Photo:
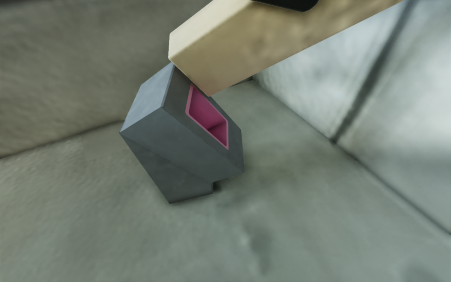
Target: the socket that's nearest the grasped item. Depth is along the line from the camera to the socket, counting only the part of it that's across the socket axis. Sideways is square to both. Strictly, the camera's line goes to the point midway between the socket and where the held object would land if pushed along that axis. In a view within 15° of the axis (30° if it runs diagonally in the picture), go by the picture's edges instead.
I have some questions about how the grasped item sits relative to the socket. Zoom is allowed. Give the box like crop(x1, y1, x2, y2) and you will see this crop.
crop(90, 0, 330, 240)
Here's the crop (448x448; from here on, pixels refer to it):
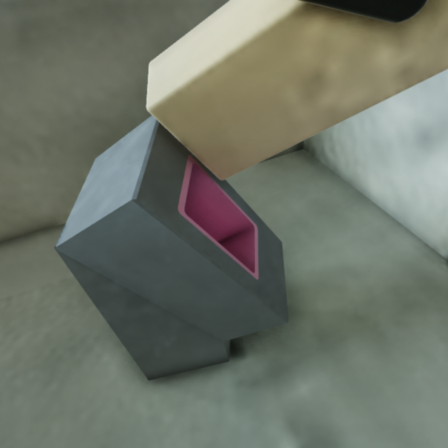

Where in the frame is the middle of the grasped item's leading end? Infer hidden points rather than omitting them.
(187, 127)

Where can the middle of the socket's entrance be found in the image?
(225, 220)

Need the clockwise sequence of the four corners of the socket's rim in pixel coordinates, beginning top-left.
(192, 160), (254, 225), (255, 274), (183, 212)

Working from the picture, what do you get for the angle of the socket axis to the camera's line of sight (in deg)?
63°

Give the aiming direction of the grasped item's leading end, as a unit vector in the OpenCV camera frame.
[-0.86, 0.34, 0.39]

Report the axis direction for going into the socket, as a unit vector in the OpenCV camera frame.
[-0.84, 0.34, 0.43]

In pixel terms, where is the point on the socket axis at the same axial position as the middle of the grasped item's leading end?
(233, 216)

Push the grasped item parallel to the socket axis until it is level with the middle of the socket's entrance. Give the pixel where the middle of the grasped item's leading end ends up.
(179, 133)

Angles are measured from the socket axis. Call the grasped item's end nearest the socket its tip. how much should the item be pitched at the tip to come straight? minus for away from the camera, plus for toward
-2°

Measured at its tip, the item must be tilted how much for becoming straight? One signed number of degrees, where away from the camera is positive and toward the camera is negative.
+2°

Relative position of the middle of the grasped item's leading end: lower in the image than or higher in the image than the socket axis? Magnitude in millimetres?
higher, 22.1 mm

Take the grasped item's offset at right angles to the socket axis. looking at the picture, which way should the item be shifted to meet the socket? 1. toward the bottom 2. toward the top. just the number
1

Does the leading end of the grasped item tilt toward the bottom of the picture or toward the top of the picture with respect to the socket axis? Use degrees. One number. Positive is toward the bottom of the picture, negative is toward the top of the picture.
-1

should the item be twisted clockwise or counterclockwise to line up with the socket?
clockwise

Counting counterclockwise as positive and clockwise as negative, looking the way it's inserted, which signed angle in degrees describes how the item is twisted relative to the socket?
11°

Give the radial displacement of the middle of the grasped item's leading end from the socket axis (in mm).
22.3 mm

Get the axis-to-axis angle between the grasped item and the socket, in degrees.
3°
